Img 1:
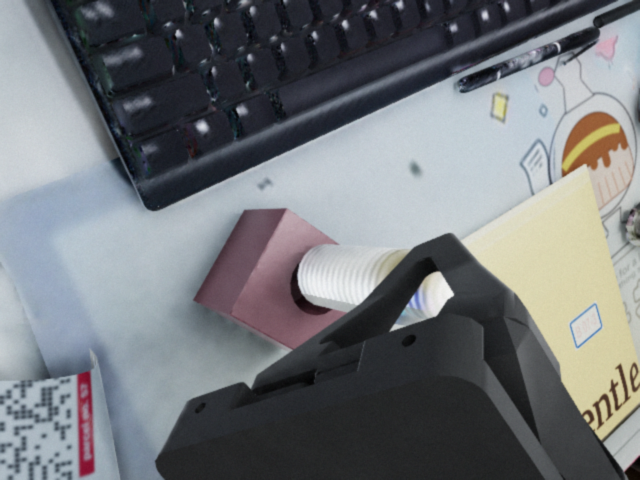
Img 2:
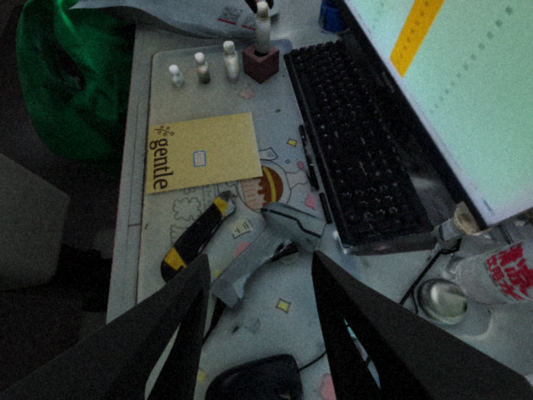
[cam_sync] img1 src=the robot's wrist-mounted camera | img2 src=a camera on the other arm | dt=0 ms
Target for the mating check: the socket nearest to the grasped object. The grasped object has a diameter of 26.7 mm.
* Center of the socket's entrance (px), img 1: [318, 284]
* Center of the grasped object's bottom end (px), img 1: [322, 274]
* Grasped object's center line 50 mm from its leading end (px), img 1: [393, 285]
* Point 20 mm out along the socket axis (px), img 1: [342, 288]
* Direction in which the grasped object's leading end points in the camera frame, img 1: [-0.51, -0.02, 0.86]
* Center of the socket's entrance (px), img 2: [261, 52]
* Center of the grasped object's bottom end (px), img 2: [263, 49]
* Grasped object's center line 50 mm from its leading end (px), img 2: [262, 22]
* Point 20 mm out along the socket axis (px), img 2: [260, 42]
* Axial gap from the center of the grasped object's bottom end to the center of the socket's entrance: 0.6 cm
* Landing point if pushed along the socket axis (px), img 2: [263, 52]
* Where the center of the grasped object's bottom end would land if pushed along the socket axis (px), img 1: [315, 273]

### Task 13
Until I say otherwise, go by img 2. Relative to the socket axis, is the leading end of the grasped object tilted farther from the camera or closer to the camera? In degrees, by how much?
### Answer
Farther, 1.1 degrees

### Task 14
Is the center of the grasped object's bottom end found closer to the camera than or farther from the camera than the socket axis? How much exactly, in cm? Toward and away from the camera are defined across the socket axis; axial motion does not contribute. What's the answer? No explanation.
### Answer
0.0 cm

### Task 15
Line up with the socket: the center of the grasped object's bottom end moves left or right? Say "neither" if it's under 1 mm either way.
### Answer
Left

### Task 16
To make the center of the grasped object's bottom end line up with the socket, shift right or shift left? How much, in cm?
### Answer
Left, 0.5 cm

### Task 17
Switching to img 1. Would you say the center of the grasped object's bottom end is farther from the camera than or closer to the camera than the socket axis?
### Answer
Closer

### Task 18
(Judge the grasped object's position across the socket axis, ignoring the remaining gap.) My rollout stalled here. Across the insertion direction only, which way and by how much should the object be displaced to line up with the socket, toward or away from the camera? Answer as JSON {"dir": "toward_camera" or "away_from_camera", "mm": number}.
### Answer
{"dir": "away_from_camera", "mm": 2}
